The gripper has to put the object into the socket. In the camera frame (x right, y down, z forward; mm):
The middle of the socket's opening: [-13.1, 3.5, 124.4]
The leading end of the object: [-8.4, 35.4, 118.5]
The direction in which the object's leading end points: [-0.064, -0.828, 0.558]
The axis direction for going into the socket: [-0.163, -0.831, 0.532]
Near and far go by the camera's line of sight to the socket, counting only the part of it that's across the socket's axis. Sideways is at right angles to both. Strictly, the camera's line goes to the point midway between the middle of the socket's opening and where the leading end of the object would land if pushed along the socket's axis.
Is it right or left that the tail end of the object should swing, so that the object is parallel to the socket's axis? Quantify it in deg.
right, 6 degrees
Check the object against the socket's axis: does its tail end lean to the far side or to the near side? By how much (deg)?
near side, 1 degree
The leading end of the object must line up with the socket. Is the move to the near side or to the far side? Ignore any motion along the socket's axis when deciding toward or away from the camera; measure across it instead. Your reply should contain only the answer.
near side
